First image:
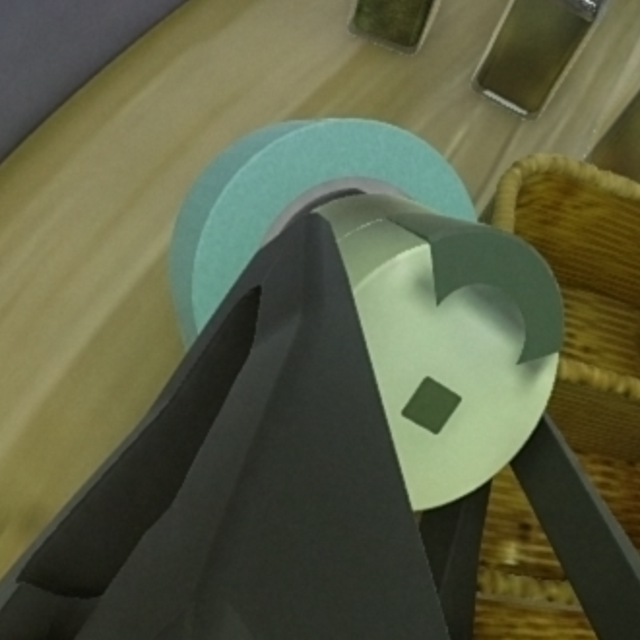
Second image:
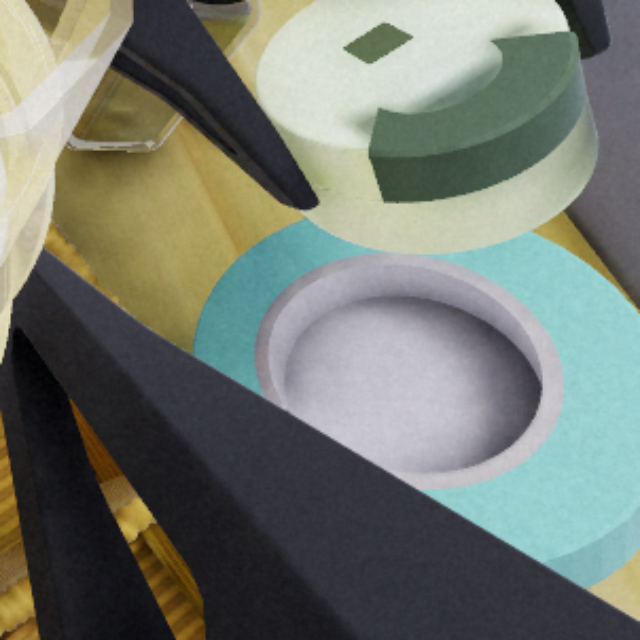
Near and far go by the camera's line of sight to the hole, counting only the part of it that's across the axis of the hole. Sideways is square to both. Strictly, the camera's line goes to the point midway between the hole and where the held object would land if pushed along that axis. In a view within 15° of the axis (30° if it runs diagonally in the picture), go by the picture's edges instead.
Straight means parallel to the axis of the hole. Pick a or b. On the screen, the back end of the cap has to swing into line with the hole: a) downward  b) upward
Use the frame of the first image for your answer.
b
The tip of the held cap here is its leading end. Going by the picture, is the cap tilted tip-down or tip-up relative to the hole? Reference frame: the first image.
tip-up
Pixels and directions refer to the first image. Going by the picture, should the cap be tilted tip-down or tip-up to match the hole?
tip-down
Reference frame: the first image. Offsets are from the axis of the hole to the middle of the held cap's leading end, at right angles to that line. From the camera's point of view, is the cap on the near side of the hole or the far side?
The near side.
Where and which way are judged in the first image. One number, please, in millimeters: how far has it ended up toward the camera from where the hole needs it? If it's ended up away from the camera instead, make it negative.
+23.8 mm
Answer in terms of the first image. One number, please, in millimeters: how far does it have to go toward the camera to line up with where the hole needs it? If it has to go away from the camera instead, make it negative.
-23.8 mm
